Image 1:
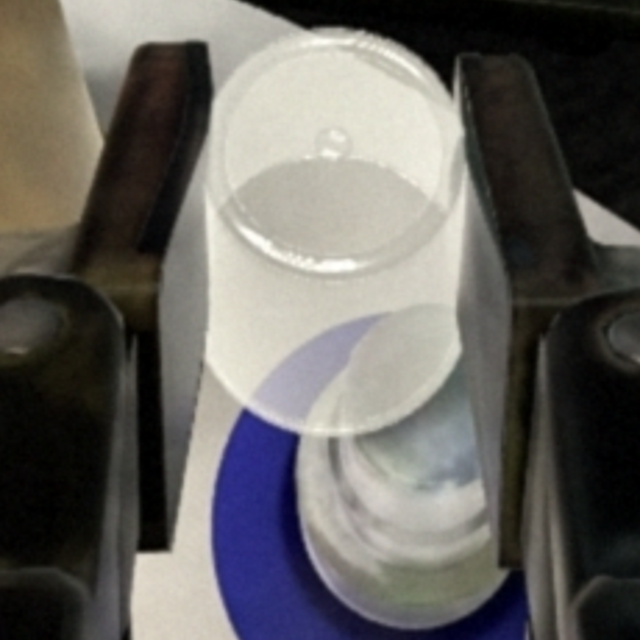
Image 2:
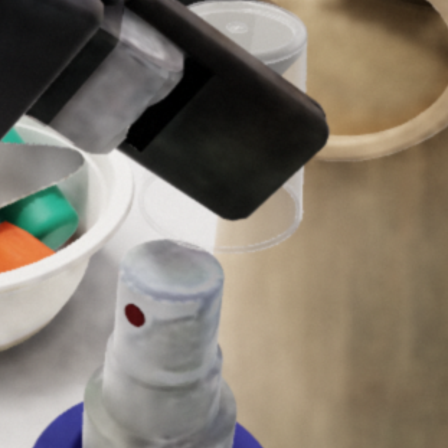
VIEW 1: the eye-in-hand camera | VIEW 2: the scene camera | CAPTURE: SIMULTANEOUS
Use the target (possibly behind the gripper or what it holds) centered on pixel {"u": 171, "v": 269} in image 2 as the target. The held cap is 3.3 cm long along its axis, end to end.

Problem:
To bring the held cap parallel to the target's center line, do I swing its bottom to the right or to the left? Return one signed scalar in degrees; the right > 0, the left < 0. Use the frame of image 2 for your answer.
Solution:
-1
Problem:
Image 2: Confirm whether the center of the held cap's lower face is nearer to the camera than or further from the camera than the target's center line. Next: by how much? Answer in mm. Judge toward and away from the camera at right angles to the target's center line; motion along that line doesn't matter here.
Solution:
Further, 10.9 mm
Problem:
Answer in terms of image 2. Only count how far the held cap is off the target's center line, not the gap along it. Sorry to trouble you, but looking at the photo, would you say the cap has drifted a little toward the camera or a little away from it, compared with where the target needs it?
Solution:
away
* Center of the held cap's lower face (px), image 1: (331, 285)
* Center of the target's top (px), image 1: (433, 392)
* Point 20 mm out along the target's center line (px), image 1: (447, 325)
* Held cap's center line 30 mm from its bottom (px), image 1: (333, 159)
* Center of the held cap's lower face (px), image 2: (219, 205)
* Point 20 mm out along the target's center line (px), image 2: (180, 166)
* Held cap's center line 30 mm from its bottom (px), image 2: (235, 43)
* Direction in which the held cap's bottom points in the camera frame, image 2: [0.02, 0.82, 0.58]
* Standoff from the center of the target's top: 6.2 mm
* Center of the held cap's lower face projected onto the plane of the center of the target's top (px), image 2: (215, 235)
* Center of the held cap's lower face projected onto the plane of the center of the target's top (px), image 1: (331, 307)
